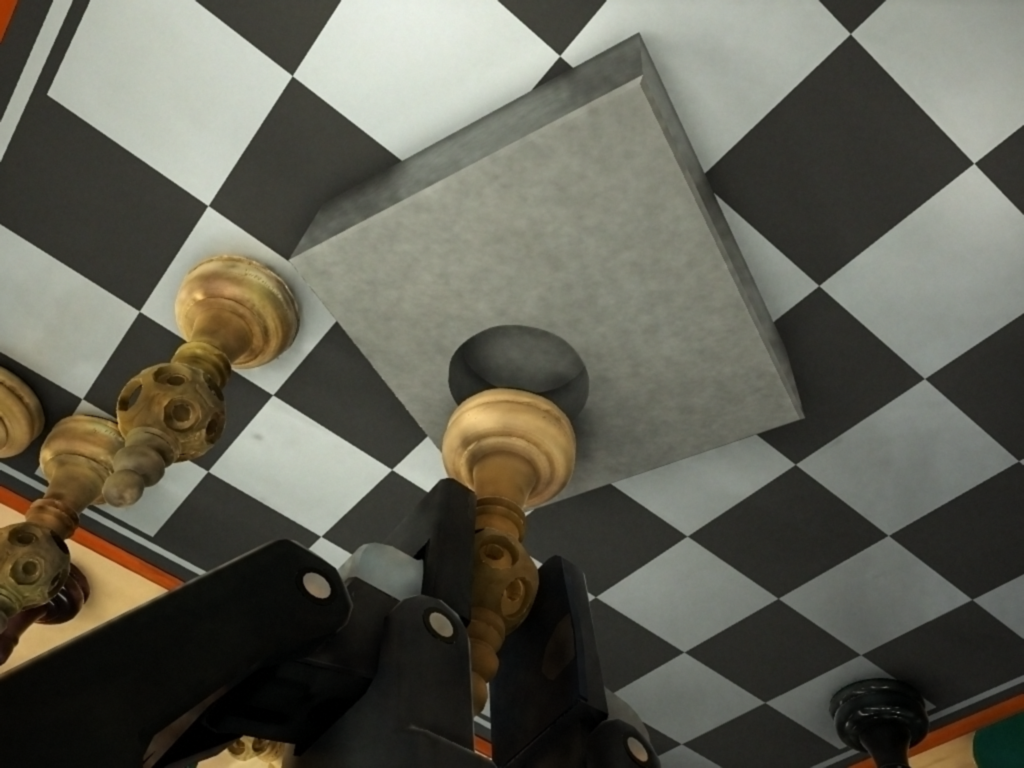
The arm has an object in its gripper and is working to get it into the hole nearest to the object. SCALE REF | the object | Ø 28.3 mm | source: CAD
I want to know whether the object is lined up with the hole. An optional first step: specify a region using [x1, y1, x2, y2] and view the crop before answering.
[280, 258, 790, 768]
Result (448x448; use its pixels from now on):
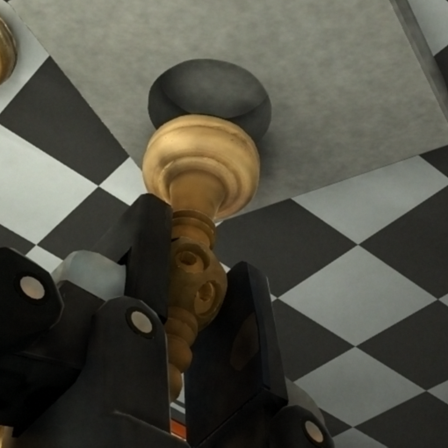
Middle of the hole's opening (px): [209, 110]
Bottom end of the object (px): [203, 157]
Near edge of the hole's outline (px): [216, 58]
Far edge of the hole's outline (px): [202, 157]
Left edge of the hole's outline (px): [147, 101]
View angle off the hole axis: 38°
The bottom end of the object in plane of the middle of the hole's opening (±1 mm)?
No
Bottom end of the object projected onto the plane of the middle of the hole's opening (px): [206, 136]
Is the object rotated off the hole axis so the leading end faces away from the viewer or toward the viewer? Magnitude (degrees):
1° away
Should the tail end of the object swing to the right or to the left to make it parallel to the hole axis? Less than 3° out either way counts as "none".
none
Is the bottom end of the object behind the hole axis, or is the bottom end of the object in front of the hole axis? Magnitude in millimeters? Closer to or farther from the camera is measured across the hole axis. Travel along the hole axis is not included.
8.4 mm behind
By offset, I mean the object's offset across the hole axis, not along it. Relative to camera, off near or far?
Far
